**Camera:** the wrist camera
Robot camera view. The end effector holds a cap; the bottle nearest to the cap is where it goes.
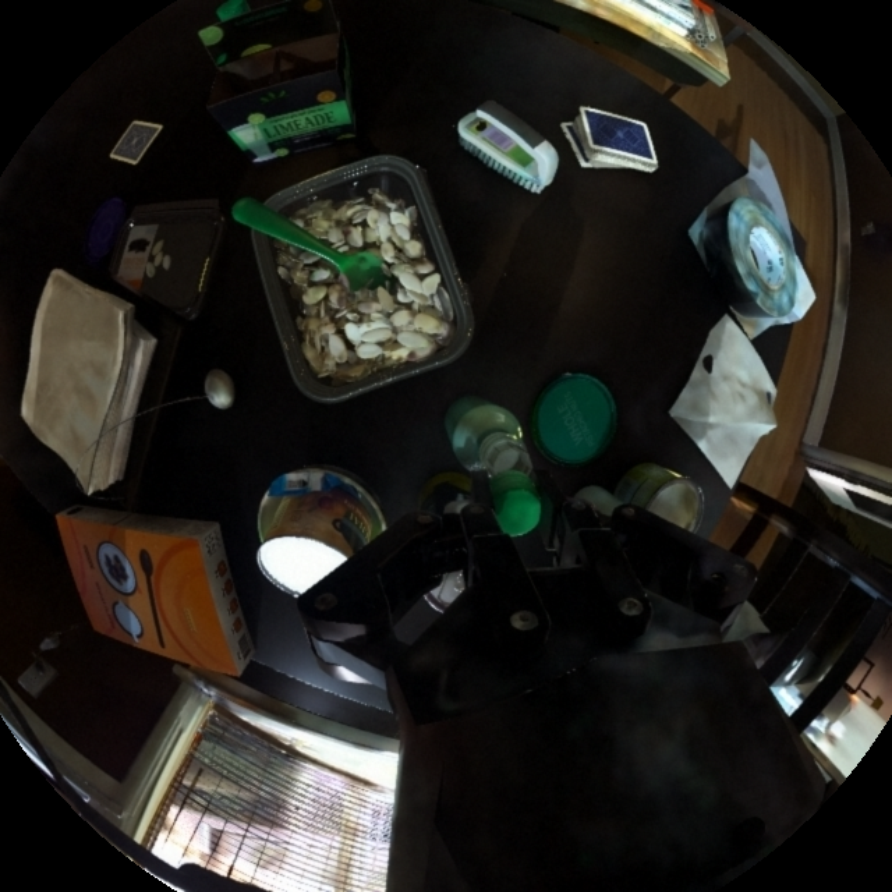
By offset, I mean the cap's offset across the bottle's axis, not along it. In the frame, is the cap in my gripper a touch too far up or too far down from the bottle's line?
down
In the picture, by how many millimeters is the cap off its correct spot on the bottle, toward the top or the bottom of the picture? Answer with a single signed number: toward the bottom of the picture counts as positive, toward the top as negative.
+11.6 mm
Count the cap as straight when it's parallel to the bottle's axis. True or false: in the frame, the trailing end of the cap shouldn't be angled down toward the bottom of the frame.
True
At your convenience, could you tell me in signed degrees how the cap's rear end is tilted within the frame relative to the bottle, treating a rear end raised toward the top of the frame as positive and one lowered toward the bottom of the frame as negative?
-7°
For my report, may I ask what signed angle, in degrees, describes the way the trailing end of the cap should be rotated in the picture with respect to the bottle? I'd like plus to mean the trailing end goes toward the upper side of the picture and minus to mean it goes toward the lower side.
+7°
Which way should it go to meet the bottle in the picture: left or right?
Right
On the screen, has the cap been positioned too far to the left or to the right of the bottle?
It has been positioned too far to the left.
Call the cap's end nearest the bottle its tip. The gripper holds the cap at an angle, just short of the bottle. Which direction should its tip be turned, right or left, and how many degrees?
Left, 5 degrees
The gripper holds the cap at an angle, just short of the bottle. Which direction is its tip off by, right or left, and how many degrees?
Right, 5 degrees
